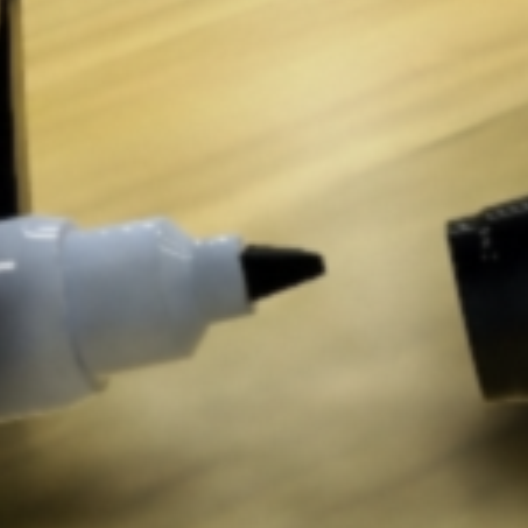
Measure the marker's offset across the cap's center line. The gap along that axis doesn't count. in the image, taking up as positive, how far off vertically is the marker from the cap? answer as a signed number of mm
+7 mm

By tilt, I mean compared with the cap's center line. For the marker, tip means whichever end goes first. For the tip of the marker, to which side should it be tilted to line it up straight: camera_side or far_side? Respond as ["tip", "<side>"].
["tip", "far_side"]

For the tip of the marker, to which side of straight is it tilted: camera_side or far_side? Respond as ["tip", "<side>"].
["tip", "camera_side"]
